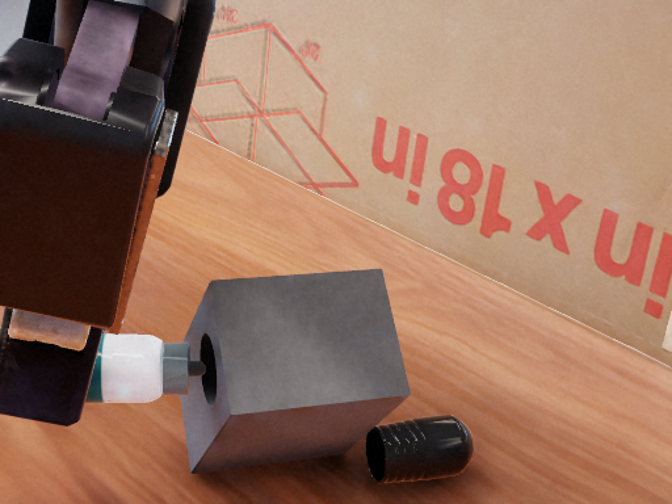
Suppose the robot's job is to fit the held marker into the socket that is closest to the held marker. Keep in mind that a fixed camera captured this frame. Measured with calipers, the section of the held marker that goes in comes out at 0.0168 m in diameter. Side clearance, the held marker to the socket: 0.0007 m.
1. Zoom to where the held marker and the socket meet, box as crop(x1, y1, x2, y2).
crop(60, 270, 240, 450)
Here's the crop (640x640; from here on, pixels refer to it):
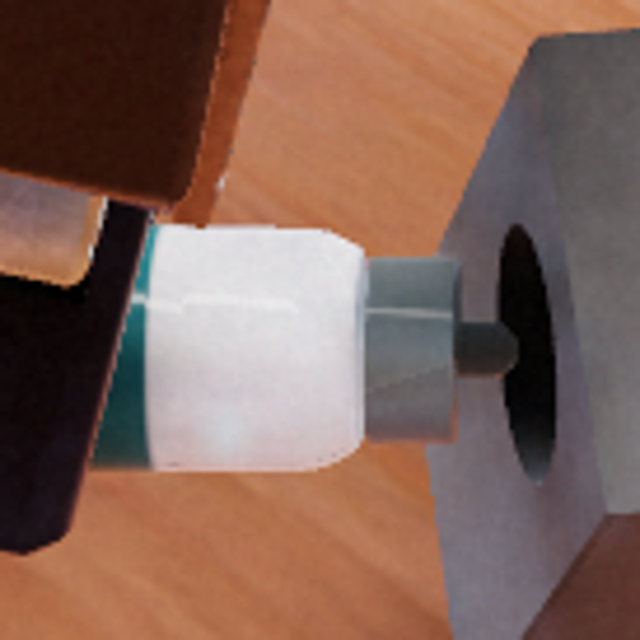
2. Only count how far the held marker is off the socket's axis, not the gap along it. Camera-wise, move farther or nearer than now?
Farther
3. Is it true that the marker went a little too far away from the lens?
No
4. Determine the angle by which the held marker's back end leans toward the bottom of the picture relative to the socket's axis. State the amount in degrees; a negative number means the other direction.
-6
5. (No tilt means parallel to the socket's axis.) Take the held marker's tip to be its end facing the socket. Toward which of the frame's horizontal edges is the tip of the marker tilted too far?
Toward the bottom edge
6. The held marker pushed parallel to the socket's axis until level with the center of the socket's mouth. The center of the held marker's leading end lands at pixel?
[537, 348]
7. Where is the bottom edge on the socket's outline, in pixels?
[537, 483]
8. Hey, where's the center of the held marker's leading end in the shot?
[518, 350]
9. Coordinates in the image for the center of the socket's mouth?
[526, 353]
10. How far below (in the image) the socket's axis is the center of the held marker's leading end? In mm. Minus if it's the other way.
-0.3
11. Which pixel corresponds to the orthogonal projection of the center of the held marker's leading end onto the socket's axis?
[507, 355]
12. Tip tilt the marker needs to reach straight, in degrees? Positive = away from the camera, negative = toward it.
+14°
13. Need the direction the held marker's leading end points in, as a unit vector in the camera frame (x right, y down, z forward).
[1.00, 0.01, 0.08]
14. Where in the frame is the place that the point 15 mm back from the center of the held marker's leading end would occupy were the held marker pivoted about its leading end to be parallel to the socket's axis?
[301, 371]
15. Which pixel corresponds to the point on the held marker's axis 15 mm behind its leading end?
[298, 349]
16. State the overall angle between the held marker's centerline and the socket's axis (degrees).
15
